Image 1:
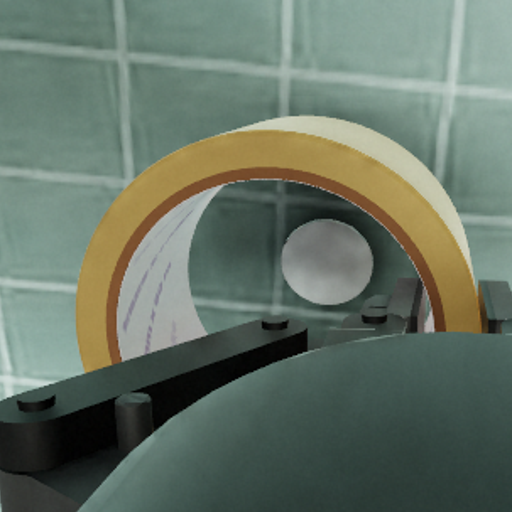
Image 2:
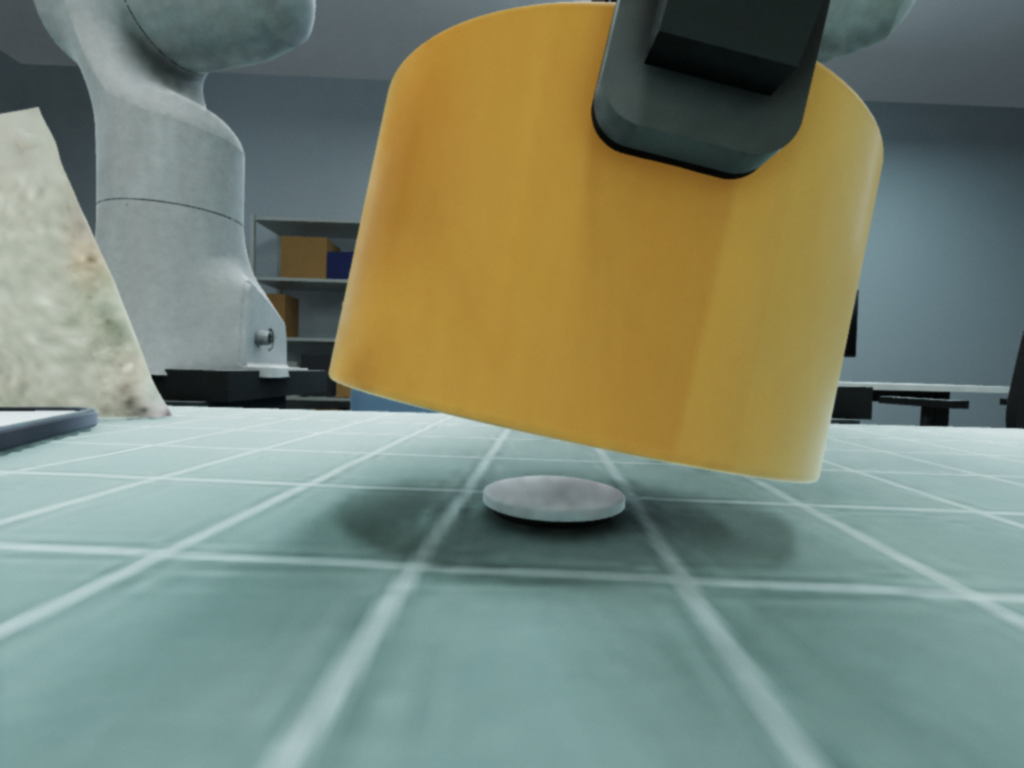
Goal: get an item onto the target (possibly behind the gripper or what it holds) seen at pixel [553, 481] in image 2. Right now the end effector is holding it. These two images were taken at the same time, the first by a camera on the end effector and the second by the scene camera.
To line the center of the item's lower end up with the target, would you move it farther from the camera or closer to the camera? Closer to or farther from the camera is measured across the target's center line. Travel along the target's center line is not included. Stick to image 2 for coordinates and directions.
closer

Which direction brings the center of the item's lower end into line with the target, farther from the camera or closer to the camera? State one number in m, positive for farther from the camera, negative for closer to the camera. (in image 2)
-0.004

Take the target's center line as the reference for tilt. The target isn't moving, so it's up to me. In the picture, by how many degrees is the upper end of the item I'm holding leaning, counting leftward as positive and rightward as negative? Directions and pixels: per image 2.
-10°

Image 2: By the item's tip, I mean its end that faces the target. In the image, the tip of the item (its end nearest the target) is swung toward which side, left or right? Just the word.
left

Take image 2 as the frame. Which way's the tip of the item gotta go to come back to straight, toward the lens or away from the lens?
Away

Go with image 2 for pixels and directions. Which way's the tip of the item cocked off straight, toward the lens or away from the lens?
Toward
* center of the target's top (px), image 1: x=325, y=267
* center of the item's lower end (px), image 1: x=309, y=278
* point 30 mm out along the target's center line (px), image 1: x=314, y=312
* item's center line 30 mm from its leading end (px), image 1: x=291, y=308
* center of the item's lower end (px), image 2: x=560, y=423
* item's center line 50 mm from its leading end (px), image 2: x=608, y=192
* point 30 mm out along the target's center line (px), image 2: x=557, y=334
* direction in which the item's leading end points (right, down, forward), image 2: [-0.20, 0.98, -0.01]
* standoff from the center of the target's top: 0.011 m
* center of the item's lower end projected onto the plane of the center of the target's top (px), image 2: x=559, y=478
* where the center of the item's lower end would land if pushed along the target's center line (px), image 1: x=314, y=262
